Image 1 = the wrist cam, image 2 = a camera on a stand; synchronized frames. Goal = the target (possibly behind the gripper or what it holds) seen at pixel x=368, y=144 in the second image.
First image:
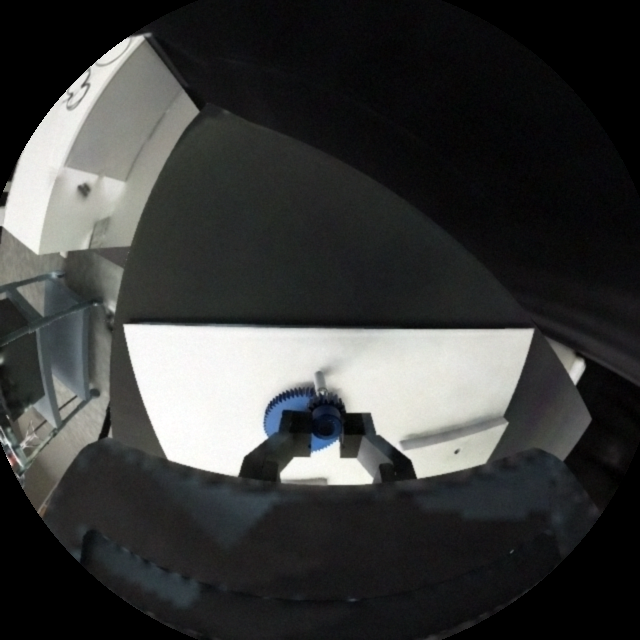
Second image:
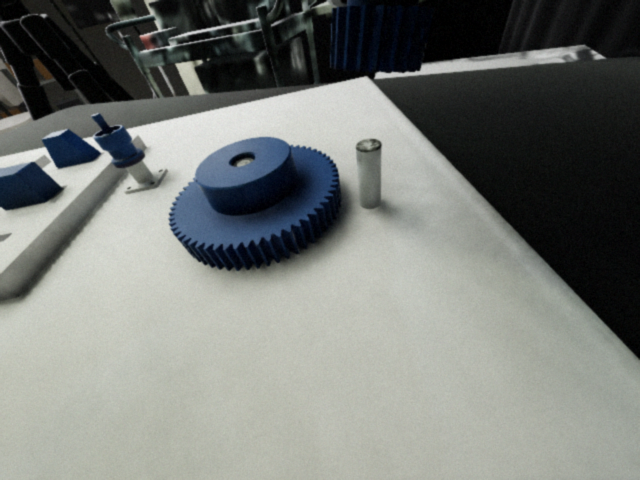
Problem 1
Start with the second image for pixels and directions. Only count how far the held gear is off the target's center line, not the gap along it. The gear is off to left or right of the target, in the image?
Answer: Right

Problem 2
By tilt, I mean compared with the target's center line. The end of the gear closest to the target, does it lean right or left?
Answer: It leans left.

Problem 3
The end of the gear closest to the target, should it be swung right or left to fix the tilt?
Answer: It should be swung right.

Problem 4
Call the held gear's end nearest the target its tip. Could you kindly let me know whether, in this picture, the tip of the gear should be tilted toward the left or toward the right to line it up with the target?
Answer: The tip should be tilted toward the right.

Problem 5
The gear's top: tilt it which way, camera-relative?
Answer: Toward the camera.
